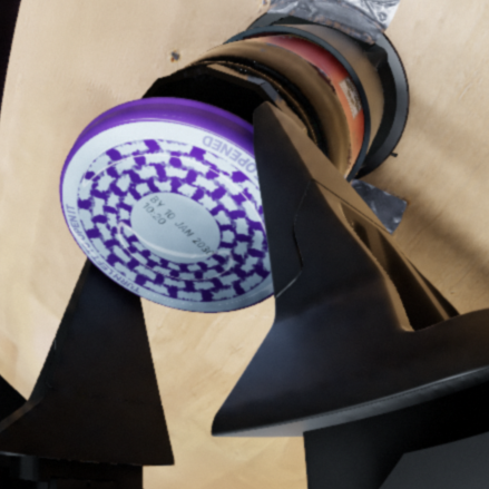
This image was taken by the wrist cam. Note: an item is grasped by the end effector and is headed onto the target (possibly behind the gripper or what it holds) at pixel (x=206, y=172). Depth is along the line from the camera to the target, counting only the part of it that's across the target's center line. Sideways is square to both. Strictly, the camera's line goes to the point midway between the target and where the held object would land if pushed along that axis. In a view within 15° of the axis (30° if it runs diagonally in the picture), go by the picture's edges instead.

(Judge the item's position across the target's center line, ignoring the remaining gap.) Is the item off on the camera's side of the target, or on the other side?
the other side

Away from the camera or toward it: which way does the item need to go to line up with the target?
toward

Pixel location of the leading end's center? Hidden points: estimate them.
(181, 213)

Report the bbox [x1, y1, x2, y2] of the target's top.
[122, 67, 309, 263]

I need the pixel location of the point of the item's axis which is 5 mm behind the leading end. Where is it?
(176, 225)

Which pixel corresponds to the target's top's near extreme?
(286, 110)

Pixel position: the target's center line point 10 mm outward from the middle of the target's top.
(190, 185)

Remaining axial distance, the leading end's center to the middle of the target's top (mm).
14.5 mm

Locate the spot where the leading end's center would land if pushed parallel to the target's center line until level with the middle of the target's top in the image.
(206, 193)
